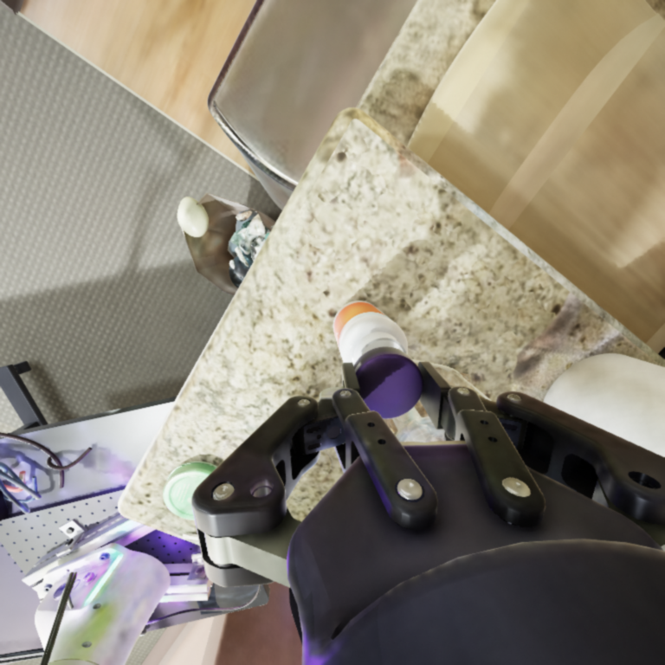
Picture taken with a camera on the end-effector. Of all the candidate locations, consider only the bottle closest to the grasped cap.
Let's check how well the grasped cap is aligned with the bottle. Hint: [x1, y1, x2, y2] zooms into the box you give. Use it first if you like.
[330, 310, 440, 420]
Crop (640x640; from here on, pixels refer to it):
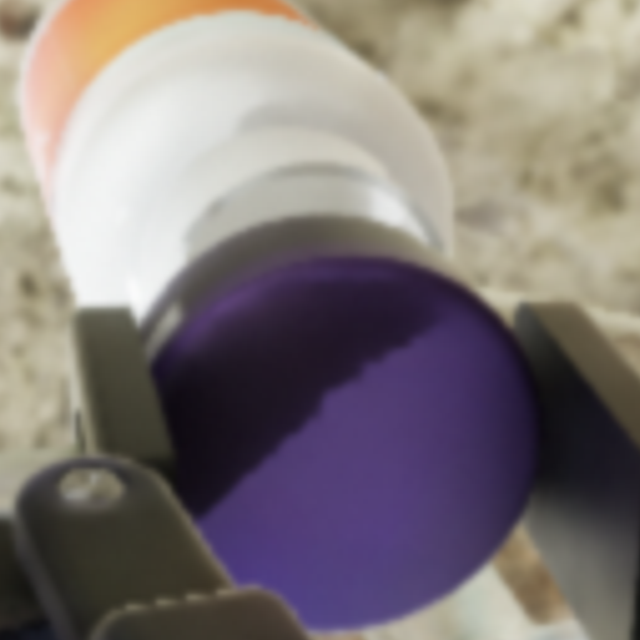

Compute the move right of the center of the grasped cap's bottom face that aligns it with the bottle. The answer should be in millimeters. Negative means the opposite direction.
4

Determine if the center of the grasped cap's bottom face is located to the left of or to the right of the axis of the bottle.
left

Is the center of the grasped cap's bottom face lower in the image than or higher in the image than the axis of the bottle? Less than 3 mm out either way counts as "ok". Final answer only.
ok

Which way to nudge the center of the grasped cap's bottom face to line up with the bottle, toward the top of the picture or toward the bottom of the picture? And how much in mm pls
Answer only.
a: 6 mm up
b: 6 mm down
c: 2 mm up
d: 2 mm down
c

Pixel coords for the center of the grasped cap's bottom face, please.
(309, 392)

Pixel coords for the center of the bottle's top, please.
(307, 303)

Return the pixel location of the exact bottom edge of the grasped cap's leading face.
(299, 562)

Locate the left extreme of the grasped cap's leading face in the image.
(118, 397)

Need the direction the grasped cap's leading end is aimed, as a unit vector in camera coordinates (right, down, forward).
[-0.06, -0.28, 0.96]

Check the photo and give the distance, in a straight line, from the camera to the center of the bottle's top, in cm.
19.3 cm

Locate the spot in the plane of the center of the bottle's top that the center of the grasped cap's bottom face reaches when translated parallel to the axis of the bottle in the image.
(268, 322)

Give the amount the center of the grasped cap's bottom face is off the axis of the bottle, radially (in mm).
5
